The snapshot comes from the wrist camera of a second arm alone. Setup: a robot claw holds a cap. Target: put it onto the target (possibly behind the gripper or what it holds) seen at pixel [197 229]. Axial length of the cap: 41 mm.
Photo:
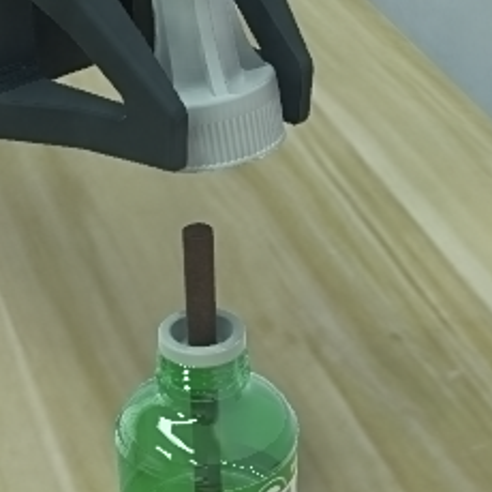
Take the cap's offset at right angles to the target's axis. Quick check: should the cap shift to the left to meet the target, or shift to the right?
It should shift to the left.

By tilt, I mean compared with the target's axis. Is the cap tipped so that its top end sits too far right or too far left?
left

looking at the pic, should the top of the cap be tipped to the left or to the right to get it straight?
right

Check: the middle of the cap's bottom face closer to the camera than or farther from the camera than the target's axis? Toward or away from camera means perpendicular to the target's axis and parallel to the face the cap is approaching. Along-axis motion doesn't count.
Closer

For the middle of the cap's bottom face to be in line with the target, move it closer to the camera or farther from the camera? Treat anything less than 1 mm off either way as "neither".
Farther

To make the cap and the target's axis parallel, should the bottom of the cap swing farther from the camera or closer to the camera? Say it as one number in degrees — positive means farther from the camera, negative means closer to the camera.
+7

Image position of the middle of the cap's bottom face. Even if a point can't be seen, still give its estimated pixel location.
[218, 146]

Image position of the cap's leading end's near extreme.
[218, 171]

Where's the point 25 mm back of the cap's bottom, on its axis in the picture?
[196, 25]

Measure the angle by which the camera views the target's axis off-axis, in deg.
62 degrees

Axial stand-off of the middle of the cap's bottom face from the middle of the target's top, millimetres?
23.5 mm

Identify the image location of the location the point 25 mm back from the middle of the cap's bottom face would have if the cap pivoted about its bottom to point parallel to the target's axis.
[214, 27]

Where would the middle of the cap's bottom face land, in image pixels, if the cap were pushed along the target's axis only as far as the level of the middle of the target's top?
[221, 247]
